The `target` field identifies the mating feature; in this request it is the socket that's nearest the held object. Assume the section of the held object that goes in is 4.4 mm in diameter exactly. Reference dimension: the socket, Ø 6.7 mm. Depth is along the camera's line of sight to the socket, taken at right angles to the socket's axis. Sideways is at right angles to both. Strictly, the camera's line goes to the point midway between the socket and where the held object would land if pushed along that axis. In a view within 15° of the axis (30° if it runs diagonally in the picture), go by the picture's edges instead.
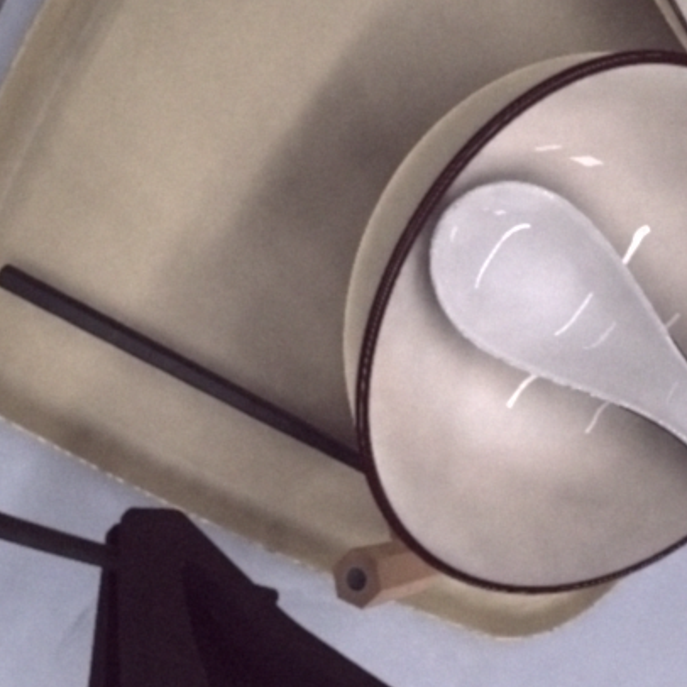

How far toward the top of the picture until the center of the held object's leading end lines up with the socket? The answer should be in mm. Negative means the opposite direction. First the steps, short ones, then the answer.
Leading end at [274, 597], socket at [356, 579]
Gap along the axis ≈ 33.1 mm
Pushed straight in, it lands at [356, 579]
Its miss has a component of 0.3 px toward the top of the picture
Scale that way ≈ 3.68 px/mm
Offset = 0.3 / 3.68 = 0.1 mm
Answer: -0.1

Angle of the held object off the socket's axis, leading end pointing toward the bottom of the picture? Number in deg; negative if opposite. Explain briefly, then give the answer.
Leading end at [274, 597]
50 mm back along its center line: [70, 546]
If it were straight, that would be at [81, 631]
The difference has a component of 87.3 px toward the top of the picture
At about 5.56 px/mm, that's 87.3 / 5.56 = 15.7 mm
Its rear end leans asin(15.7 / 50) = 18° that way, so its leading end points toward the bottom of the picture
Answer: 18

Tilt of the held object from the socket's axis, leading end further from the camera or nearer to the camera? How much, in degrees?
Nearer, 5°
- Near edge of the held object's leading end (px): [281, 595]
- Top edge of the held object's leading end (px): [275, 588]
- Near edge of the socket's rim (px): [366, 576]
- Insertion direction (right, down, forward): [0.71, 0.10, 0.69]
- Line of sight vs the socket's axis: 34°
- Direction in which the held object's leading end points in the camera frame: [0.79, 0.36, 0.50]
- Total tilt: 19°
